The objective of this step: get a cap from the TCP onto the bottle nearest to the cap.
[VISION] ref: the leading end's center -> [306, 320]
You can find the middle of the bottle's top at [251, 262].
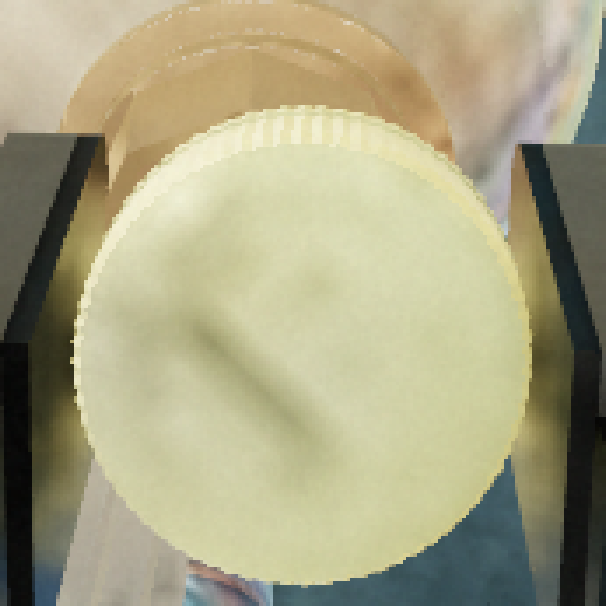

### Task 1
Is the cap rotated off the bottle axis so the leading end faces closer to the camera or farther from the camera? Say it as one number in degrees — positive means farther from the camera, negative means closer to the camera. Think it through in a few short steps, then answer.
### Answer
If it were straight, the cap would be seen about 32° from end-on
It's seen about 12° from end-on
Its back end leans 32 - 12 = 20° closer to the camera, so its leading end points farther from the camera
Answer: 20

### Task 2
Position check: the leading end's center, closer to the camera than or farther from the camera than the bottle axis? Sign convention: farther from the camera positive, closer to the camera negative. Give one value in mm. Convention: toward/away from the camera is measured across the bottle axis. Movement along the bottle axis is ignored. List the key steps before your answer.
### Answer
Leading end at [306, 320], bottle at [251, 262]
Gap along the axis ≈ 7.8 mm
Pushed straight on, it lands at [305, 263]
Its miss has a component of 0.7 px farther from the camera
Scale that way ≈ 11.83 px/mm
Offset = 0.7 / 11.83 = 0.1 mm
Answer: 0.1

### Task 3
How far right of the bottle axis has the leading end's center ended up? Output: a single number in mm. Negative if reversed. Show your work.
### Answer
Leading end at [306, 320], bottle at [251, 262]
Gap along the axis ≈ 7.8 mm
Pushed straight on, it lands at [305, 263]
Its miss has a component of 53.9 px right
Scale that way ≈ 13.63 px/mm
Offset = 53.9 / 13.63 = 4.0 mm
Answer: 4.0
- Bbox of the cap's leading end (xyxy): [88, 105, 521, 532]
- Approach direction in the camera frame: [-0.05, -0.40, 0.91]
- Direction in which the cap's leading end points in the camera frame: [-0.04, -0.07, 1.00]
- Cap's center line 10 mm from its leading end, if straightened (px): [307, 401]
